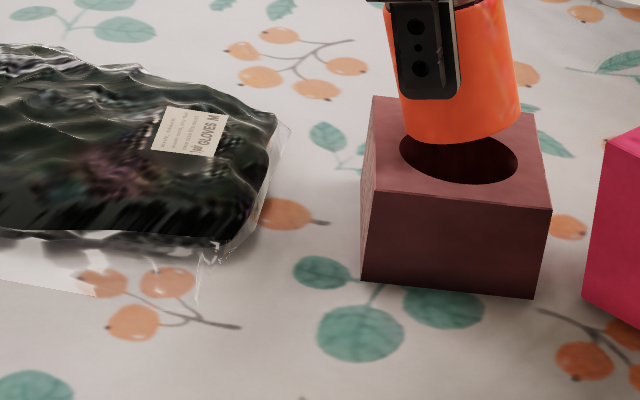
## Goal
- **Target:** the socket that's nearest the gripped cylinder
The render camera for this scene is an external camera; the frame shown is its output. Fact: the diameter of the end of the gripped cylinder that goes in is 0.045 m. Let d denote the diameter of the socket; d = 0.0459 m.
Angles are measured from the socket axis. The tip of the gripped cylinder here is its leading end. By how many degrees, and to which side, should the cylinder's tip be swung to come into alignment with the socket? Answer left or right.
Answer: 19 degrees, left

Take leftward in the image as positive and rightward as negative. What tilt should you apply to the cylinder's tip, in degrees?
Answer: 19°

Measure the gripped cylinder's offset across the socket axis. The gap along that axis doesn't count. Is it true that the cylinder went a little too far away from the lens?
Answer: Yes

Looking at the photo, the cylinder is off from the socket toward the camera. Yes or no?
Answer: No

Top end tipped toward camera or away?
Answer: away

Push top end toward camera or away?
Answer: toward
